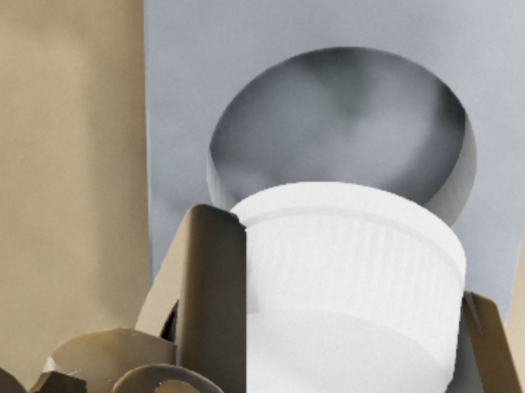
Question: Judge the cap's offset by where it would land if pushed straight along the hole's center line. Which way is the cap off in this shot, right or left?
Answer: It's off to the left.
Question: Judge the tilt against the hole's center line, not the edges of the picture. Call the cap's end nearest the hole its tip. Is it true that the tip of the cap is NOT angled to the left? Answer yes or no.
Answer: yes
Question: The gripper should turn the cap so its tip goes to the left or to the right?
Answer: So the tip goes to the left.
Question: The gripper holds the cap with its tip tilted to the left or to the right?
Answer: The tip is tilted to the right.
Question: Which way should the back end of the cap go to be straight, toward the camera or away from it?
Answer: Toward the camera, by 21°.
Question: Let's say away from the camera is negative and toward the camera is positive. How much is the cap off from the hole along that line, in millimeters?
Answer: -2.8 mm
